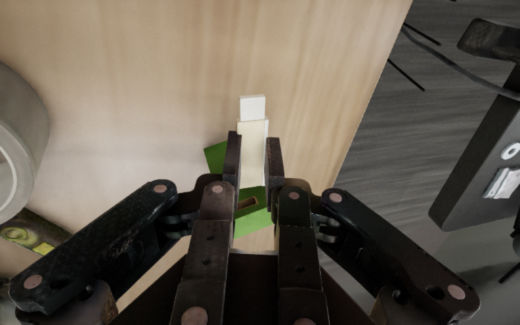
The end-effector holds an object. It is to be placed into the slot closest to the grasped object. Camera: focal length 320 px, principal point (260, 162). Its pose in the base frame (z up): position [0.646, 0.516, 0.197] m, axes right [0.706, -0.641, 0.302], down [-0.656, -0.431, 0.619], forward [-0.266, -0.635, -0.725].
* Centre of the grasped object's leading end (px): (251, 185)
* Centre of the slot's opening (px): (242, 204)
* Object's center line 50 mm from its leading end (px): (251, 107)
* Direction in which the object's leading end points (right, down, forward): [-0.02, 0.78, 0.62]
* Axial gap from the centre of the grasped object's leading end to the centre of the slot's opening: 18.4 mm
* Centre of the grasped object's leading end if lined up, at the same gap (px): (235, 185)
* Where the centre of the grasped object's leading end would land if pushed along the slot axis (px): (257, 205)
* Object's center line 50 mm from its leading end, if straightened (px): (228, 114)

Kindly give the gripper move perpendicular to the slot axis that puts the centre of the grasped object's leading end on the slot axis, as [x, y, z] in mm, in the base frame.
[-7.1, 4.2, -4.3]

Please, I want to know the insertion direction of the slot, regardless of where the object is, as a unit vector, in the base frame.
[-0.51, -0.86, 0.00]

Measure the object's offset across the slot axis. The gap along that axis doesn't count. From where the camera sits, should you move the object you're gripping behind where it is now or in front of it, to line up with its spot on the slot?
Behind

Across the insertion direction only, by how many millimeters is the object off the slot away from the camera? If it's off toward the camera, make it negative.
-4.1 mm

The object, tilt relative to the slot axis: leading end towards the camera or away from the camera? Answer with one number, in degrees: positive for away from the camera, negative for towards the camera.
-2

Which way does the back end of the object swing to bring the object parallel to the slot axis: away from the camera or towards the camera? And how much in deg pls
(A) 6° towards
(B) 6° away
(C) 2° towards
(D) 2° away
C

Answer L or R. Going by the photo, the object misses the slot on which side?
R

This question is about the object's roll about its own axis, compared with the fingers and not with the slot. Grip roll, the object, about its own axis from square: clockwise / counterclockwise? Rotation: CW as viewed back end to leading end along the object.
Counterclockwise
